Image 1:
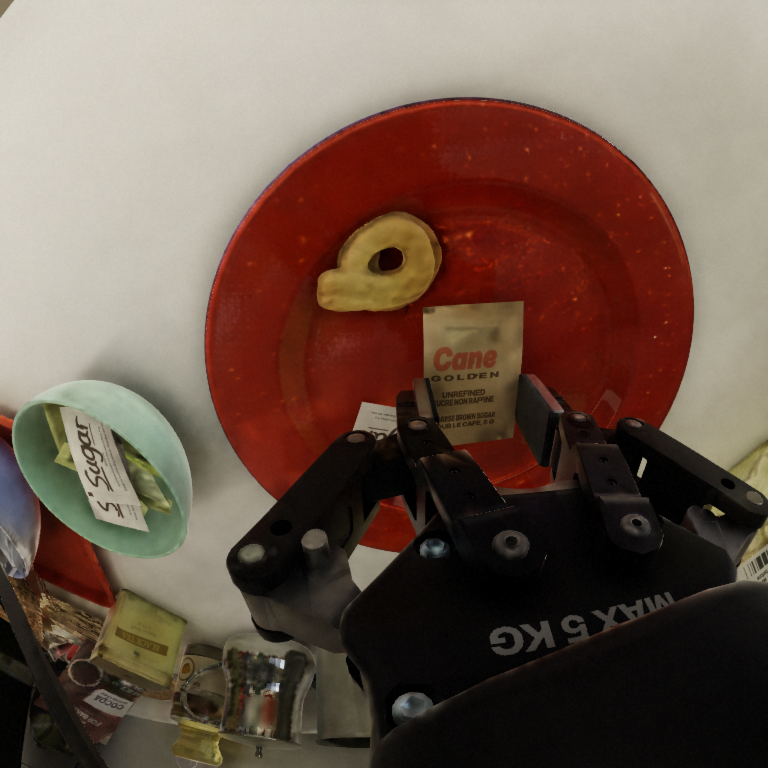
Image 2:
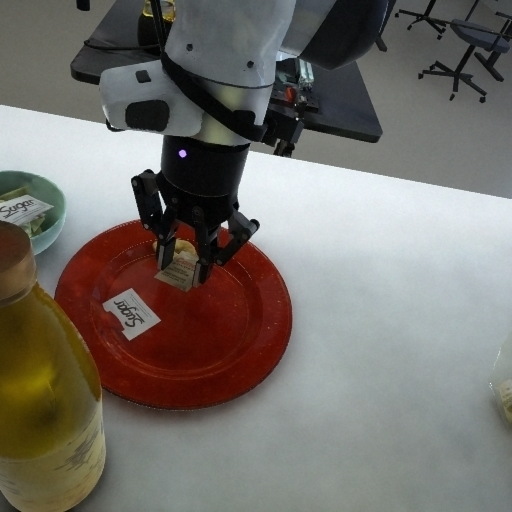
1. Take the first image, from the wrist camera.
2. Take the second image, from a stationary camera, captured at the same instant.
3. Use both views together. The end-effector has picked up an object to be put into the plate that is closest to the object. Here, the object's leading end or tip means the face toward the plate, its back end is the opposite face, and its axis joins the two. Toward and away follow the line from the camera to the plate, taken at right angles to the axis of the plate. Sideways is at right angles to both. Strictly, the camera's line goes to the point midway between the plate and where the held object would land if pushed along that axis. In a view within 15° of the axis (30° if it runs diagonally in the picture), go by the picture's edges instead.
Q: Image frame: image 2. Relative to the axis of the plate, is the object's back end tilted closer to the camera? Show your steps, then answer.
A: If it were straight, the object would be seen about 40° from end-on
It's seen about 49° from end-on
Its back end leans 49 - 40 = 9° farther from the camera, so its leading end points closer to the camera
Final answer: no
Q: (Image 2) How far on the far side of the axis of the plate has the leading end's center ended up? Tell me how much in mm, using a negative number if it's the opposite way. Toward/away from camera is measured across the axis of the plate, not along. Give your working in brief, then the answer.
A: Image 2: leading end at (185, 270), plate at (180, 296)
Image 1: leading end at (472, 377), plate at (478, 393)
Let g be the gap along the axis, d the offset away from image 2's camera, and s the offset to the right in image 2
s ≈ 0.2 mm
In image 2 it looks 30.0 mm out along the axis: 0.6 g + 0.8 d = 30.0
In image 1 it looks -6.8 mm out along the axis: 0.58 g - 0.82 d + 0.01 s = -6.8
Solving: g = 20.0 mm, d = 22.5 mm
Final answer: 22.5
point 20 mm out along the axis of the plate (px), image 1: (489, 417)
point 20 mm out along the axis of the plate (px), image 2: (182, 285)
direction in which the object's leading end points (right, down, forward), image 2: [-0.23, 0.76, 0.61]
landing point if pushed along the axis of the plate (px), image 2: (183, 281)
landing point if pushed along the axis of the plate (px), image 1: (462, 355)
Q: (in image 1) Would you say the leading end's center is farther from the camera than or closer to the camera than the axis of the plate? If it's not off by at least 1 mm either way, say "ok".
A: closer
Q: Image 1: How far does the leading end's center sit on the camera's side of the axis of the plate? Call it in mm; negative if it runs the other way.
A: 22.4
